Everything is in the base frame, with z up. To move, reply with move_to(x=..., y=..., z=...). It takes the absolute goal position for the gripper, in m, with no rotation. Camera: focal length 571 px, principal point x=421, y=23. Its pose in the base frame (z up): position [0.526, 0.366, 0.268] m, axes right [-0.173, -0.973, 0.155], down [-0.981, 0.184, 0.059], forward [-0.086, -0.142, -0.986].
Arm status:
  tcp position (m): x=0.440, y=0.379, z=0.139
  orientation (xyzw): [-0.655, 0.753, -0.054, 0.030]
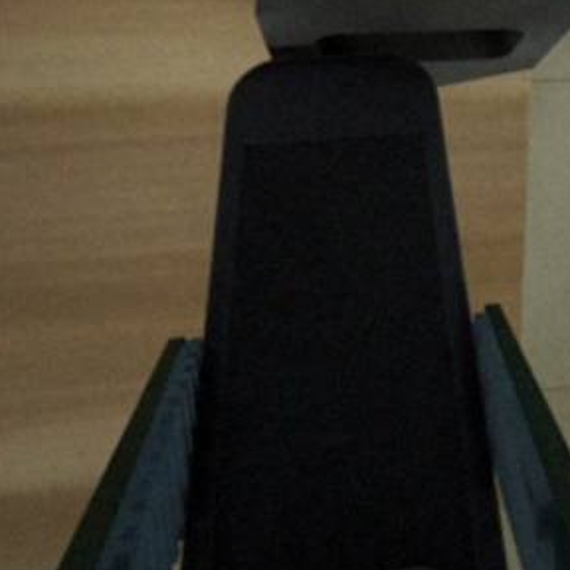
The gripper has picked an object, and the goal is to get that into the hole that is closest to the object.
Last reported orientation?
[-0.655, 0.753, -0.054, 0.030]

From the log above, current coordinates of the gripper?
x=0.440, y=0.379, z=0.139
